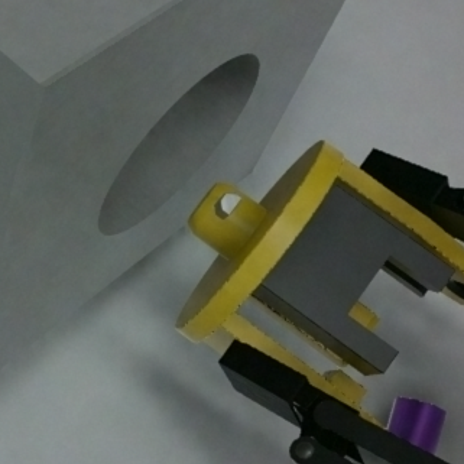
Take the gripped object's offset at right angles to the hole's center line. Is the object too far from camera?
No
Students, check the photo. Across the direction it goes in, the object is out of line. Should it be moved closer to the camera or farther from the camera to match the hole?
Farther
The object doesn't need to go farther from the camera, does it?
Yes, it does.
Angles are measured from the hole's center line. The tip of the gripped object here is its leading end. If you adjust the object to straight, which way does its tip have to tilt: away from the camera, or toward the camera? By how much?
Away from the camera, 16 degrees
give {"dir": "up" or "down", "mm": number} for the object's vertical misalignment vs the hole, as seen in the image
{"dir": "down", "mm": 6.9}
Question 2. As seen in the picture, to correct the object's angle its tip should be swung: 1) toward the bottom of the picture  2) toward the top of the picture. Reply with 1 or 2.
2
